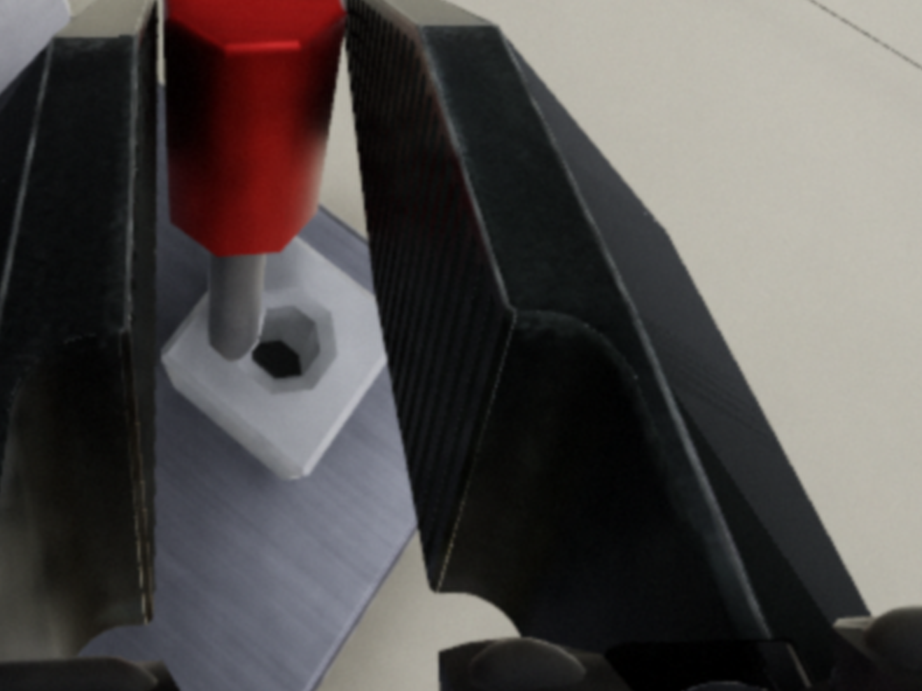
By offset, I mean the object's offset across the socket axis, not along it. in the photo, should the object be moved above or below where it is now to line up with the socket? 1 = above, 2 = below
1
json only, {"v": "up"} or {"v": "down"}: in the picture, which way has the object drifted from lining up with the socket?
{"v": "down"}
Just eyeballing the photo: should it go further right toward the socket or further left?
It should go further right.
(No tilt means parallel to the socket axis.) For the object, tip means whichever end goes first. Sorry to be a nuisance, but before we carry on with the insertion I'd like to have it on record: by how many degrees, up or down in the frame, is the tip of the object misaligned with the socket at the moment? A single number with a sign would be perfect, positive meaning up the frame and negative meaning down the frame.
-21°
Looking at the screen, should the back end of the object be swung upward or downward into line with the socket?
downward
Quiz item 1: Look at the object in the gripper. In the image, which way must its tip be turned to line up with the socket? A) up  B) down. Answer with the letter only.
A
